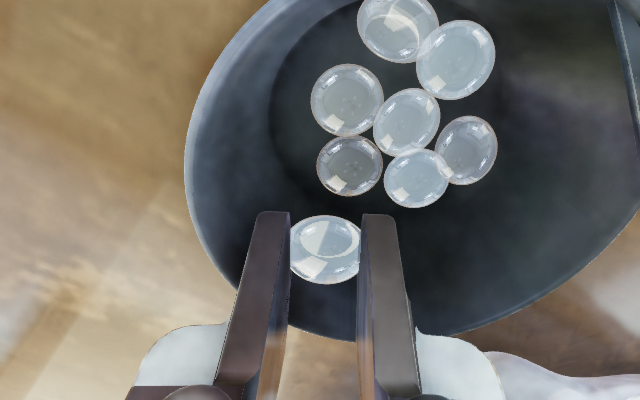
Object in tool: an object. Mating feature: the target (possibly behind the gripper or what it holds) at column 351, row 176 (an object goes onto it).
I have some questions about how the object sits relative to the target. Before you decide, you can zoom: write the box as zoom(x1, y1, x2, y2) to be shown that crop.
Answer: zoom(220, 100, 410, 290)
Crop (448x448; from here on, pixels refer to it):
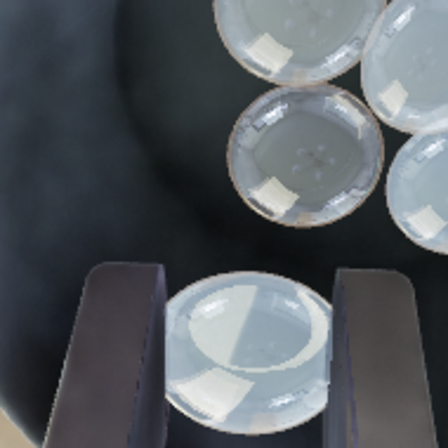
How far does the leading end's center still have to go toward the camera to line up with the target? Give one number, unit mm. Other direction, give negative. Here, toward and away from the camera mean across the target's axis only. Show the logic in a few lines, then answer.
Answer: Leading end at (250, 328), target at (309, 179)
Gap along the axis ≈ 24.1 mm
Pushed straight on, it lands at (245, 201)
Its miss has a component of 16.2 px away from the camera
Scale that way ≈ 7.28 px/mm
Offset = 16.2 / 7.28 = 2.2 mm
=> 2.2
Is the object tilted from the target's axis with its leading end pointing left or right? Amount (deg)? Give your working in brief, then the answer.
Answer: Leading end at (250, 328)
10 mm back along its center line: (246, 409)
If it were straight, that would be at (252, 399)
The difference has a component of 7.9 px left
At about 11.18 px/mm, that's 7.9 / 11.18 = 0.7 mm
Its back end leans asin(0.7 / 10) = 4° that way, so its leading end points right
=> right, 4°
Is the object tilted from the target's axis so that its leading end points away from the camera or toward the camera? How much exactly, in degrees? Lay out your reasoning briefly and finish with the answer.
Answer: Leading end at (250, 328)
10 mm back along its center line: (246, 409)
If it were straight, that would be at (252, 399)
The difference has a component of 11.1 px away from the camera
At about 8.29 px/mm, that's 11.1 / 8.29 = 1.3 mm
Its back end leans asin(1.3 / 10) = 7° that way, so its leading end points toward the camera
=> toward, 7°
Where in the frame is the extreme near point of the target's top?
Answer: (306, 135)
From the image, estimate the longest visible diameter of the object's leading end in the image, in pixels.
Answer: 184 px
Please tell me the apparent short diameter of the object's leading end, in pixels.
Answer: 126 px
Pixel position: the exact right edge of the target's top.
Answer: (357, 174)
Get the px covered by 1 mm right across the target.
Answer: 8.5
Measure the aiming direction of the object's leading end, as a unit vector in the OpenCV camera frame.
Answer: [0.05, -0.66, 0.75]
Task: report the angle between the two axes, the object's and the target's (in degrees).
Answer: 9°
